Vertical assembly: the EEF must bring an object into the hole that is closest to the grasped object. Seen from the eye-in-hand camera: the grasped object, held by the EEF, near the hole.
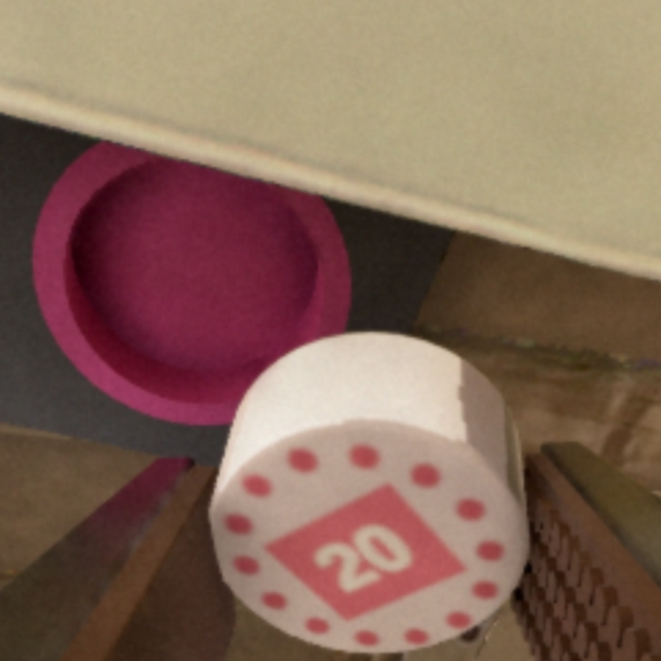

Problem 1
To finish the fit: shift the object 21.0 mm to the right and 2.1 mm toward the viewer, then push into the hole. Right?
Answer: No. That move goes the wrong way. Tilt the object's rear end 10 degrees to the right, pivoting on its leading end. Shift the object 21.0 mm to the left and 2.1 mm toward the viewer. Then push it straight in.
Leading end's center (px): [374, 466]
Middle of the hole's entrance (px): [197, 295]
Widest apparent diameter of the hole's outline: 266 px
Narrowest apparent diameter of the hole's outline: 238 px
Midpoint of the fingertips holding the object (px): [369, 543]
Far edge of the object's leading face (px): [372, 569]
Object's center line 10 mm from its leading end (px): [369, 522]
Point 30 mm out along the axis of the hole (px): [196, 426]
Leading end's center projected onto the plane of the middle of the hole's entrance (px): [343, 300]
